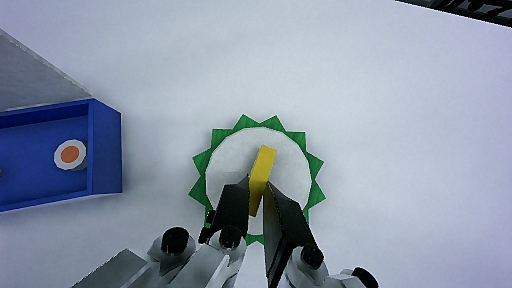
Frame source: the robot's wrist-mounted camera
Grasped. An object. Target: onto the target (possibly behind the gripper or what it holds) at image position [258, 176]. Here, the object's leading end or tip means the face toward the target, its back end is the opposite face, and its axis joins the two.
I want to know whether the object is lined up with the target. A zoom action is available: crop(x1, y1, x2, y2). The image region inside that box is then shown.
crop(140, 68, 360, 288)
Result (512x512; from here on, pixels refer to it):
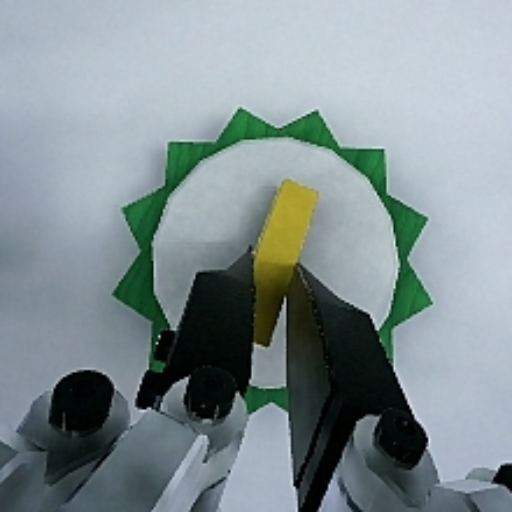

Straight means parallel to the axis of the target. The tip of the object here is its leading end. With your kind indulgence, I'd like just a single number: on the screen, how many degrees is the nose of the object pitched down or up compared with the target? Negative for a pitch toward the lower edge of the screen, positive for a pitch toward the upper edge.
-11°

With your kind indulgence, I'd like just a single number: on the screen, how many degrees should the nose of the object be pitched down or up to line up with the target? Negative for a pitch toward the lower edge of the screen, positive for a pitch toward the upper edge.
+11°

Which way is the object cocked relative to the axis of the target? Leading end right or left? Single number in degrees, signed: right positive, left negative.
-9

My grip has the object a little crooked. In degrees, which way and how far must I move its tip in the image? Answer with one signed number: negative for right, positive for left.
-9°

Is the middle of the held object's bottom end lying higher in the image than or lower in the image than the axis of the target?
Lower

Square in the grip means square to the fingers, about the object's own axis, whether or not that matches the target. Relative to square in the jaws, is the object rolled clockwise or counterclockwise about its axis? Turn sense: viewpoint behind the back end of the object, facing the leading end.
Clockwise

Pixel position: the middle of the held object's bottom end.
(270, 263)

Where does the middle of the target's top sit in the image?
(276, 253)

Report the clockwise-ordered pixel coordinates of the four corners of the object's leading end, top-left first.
(277, 189), (310, 203), (262, 349), (222, 334)

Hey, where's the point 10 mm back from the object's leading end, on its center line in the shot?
(277, 255)

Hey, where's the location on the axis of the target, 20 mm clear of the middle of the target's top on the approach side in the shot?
(280, 250)

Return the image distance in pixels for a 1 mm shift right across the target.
3.3

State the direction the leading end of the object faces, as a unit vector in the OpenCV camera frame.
[-0.18, 0.40, 0.90]

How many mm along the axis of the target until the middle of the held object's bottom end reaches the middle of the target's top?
Unclear when looking along the axis: roughly 0 to 14 mm. A side view would settle it.

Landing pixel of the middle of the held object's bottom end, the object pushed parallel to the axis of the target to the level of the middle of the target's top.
(269, 263)
